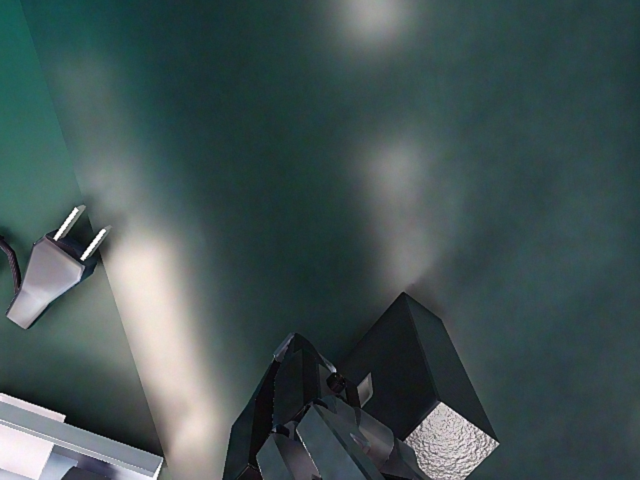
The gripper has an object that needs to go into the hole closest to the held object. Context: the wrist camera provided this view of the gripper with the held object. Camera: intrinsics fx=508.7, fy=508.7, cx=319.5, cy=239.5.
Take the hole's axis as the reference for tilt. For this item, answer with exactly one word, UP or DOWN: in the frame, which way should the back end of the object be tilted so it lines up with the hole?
DOWN
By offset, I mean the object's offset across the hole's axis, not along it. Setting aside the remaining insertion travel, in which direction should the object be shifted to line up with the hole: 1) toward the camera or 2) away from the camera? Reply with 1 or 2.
2
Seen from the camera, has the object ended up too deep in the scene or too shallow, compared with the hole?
Too shallow
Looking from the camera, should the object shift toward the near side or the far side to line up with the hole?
Far side
